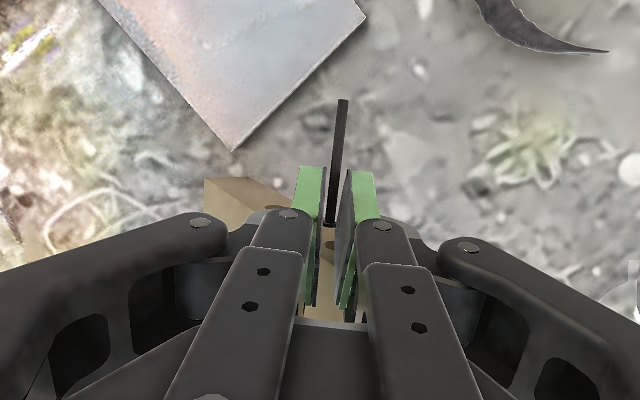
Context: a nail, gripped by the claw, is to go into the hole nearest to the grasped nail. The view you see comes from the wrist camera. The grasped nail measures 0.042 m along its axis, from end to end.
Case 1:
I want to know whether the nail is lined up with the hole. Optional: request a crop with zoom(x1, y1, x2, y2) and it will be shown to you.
zoom(210, 140, 390, 320)
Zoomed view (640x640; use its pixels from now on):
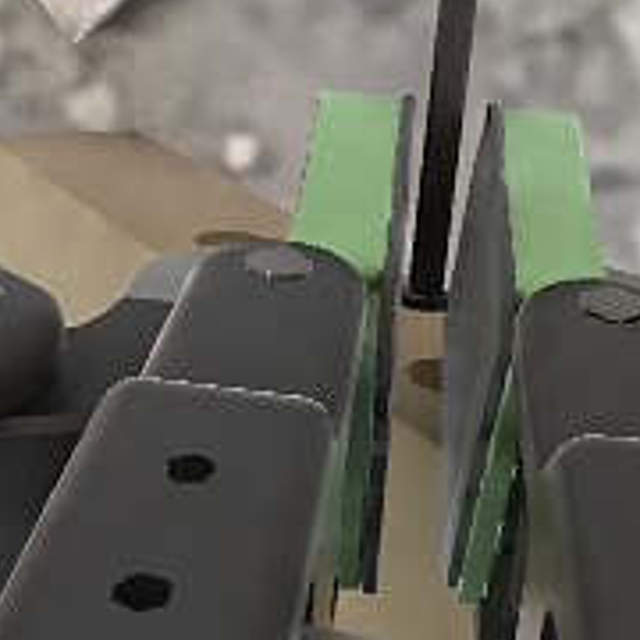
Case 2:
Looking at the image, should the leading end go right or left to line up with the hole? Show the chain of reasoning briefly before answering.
Leading end at [423, 304], hole at [452, 376]
Gap along the axis ≈ 12.3 mm
Pushed straight in, it lands at [410, 423]
Its miss has a component of 36.5 px left
Scale that way ≈ 9.78 px/mm
Offset = 36.5 / 9.78 = 3.7 mm
So: Right
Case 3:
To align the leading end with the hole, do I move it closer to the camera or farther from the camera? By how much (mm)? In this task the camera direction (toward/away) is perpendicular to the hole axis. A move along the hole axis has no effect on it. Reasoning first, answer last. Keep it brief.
Leading end at [423, 304], hole at [452, 376]
Gap along the axis ≈ 12.3 mm
Pushed straight in, it lands at [410, 423]
Its miss has a component of 52.4 px closer to the camera
Scale that way ≈ 3.62 px/mm
Offset = 52.4 / 3.62 = 14.5 mm
So: Farther, 14.5 mm
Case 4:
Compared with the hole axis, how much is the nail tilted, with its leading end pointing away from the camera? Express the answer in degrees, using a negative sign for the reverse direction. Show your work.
If it were straight, the nail would be seen about 72° from end-on
It's seen about 74° from end-on
Its back end leans 74 - 72 = 2° farther from the camera, so its leading end points closer to the camera
So: -2
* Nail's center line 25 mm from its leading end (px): [453, 44]
